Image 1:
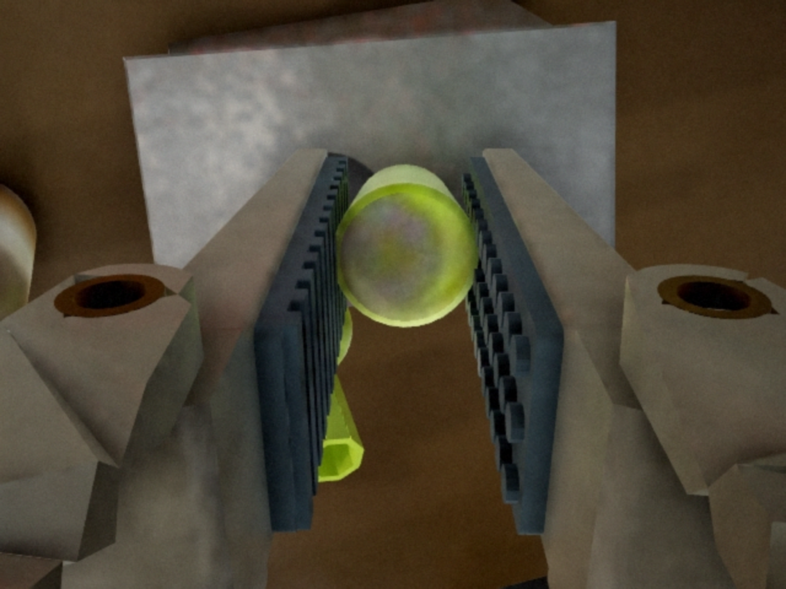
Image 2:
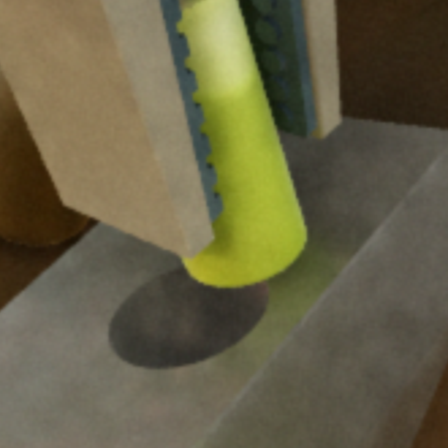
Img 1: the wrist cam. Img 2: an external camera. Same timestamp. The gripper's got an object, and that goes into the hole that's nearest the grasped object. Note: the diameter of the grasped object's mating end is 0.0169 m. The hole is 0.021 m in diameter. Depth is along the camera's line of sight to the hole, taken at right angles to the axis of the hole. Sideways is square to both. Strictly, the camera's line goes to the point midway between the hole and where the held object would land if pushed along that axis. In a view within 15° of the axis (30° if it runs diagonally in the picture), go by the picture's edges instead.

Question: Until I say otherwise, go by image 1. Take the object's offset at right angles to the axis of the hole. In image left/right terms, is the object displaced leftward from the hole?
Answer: No
